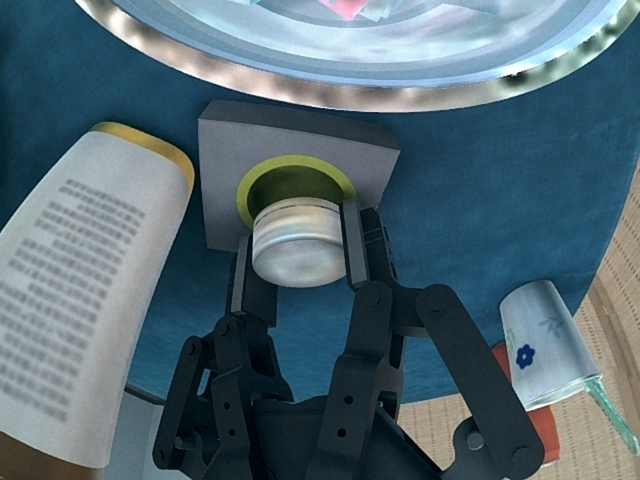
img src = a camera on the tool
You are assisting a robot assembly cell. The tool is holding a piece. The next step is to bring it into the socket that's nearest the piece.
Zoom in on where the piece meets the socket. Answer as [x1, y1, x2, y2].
[190, 100, 380, 290]
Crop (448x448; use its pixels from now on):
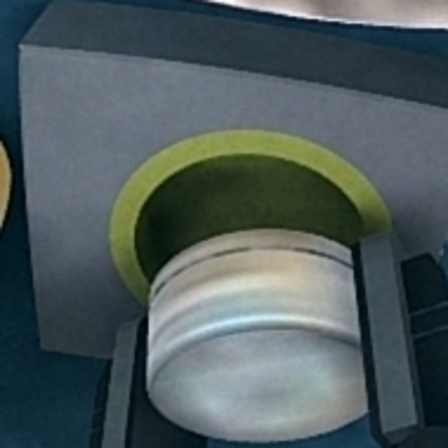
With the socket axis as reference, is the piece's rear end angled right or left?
right
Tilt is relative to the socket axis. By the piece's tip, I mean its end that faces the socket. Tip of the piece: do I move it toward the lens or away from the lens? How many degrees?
Away from the lens, 10°
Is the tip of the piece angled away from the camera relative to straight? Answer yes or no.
no
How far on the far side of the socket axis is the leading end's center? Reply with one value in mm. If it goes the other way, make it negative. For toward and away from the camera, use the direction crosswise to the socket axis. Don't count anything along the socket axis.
7.6
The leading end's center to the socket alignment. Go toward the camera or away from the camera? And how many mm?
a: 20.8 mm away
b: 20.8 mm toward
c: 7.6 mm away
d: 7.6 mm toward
d
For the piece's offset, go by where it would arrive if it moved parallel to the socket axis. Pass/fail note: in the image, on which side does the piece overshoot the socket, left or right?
Right
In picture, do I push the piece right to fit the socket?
No
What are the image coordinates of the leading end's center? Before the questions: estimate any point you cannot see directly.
x=263, y=302
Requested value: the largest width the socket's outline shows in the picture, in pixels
235 px
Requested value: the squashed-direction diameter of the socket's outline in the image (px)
178 px
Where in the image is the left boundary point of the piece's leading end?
x=150, y=302
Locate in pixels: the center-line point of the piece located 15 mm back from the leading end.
x=267, y=375
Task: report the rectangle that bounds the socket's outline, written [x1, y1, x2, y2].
[134, 154, 368, 332]
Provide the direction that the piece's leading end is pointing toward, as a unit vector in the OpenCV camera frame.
[-0.07, -0.84, 0.53]
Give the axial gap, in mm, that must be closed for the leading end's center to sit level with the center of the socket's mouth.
4.6 mm
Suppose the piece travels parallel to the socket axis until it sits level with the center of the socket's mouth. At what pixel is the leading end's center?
x=265, y=284
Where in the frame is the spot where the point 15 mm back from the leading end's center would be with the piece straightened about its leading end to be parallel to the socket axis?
x=259, y=366
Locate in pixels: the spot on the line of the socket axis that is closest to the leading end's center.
x=248, y=269
